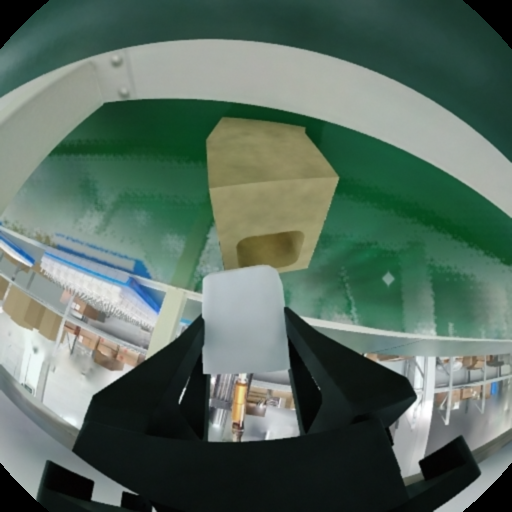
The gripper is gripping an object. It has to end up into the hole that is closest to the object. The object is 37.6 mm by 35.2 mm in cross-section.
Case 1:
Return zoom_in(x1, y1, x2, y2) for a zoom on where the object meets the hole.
zoom_in(110, 120, 380, 390)
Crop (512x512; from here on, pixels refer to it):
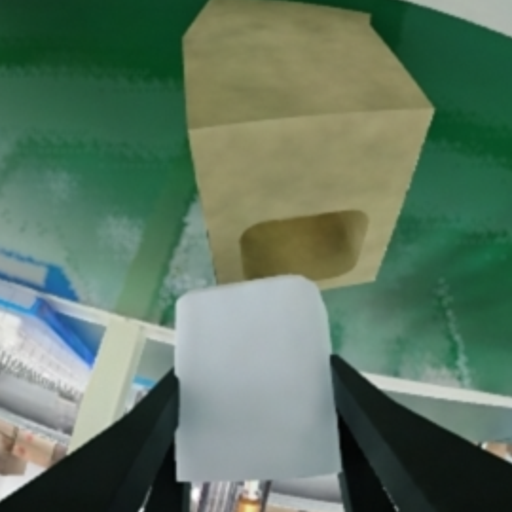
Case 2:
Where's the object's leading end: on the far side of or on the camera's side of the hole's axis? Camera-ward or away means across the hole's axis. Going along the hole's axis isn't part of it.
camera's side
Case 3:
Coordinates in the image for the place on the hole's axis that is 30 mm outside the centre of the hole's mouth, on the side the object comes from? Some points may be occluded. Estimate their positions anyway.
(327, 341)
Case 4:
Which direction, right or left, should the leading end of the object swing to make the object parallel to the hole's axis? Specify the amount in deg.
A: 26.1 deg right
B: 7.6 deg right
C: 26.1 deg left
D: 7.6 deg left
D
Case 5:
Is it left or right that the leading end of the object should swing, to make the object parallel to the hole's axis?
left
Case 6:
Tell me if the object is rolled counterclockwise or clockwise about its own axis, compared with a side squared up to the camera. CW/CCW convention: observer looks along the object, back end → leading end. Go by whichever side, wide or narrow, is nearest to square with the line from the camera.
counterclockwise
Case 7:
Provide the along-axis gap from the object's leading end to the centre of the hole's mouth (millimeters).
16.4
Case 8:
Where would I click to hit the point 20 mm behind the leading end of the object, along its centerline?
(259, 374)
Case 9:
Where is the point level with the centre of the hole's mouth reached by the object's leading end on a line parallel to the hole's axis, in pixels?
(246, 256)
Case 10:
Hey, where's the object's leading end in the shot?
(255, 304)
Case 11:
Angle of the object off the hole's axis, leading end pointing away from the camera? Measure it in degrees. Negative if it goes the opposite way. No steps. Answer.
-5.2
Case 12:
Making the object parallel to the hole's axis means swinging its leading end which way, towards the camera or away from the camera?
away
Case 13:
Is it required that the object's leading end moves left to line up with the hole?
no
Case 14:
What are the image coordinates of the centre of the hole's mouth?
(303, 253)
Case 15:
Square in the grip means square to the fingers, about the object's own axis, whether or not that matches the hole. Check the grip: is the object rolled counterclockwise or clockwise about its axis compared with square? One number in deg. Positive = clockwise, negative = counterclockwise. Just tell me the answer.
-14.7
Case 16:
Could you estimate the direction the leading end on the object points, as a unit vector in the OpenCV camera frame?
[-0.07, -0.88, 0.47]
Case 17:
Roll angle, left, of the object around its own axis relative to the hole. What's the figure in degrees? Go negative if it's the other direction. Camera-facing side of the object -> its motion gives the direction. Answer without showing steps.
+14.8
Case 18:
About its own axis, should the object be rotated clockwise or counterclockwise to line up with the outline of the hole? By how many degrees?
14.8 deg clockwise
